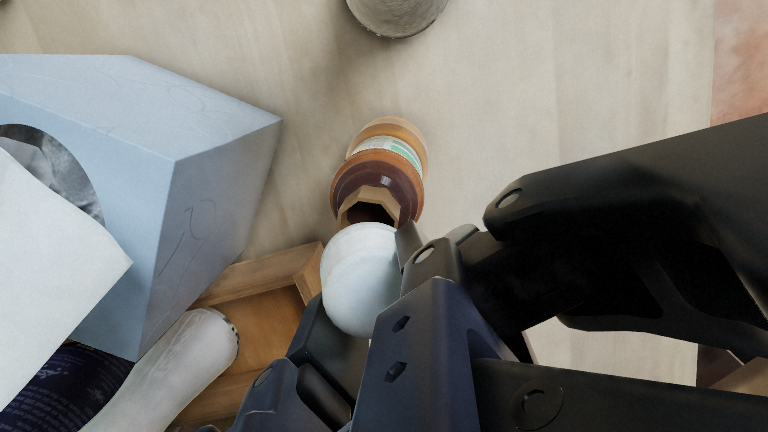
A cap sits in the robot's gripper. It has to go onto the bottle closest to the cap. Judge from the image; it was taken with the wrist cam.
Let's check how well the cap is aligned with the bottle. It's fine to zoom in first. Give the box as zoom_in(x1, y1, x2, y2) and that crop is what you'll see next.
zoom_in(310, 130, 520, 340)
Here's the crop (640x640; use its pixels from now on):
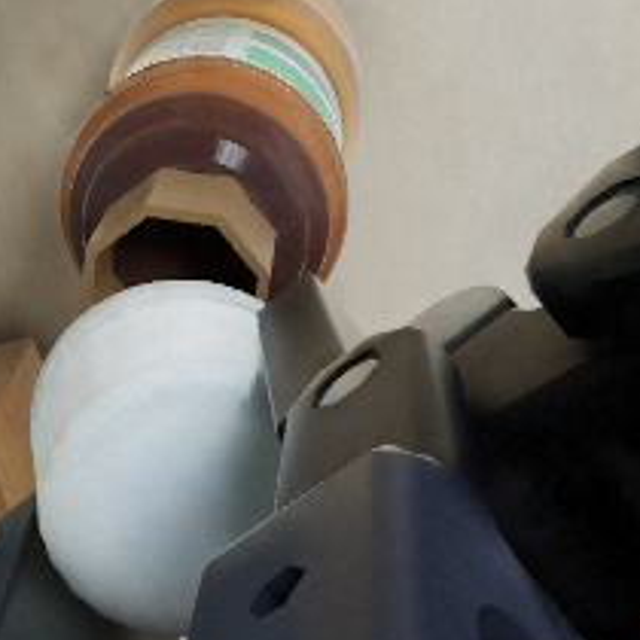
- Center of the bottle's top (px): (173, 297)
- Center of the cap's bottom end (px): (178, 416)
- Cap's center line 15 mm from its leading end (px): (190, 488)
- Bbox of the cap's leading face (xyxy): [31, 278, 321, 544]
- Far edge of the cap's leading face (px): (142, 542)
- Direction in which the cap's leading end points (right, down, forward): [-0.11, -0.32, 0.94]
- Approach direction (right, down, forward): [0.08, -0.35, 0.93]
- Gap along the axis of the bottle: 28.6 mm
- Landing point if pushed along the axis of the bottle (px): (205, 310)

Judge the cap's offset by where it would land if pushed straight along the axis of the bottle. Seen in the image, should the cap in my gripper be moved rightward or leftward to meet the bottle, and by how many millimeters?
Leftward, 4.3 mm

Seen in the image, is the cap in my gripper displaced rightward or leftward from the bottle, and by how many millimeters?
Rightward, 4.3 mm

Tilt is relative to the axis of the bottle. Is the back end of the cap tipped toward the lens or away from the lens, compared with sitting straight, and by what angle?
Toward the lens, 4°

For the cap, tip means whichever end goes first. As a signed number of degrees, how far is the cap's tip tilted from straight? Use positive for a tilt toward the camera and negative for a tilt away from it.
-4°

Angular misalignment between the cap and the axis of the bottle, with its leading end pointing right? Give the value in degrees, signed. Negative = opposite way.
-11

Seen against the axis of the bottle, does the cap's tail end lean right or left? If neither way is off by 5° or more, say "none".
Right
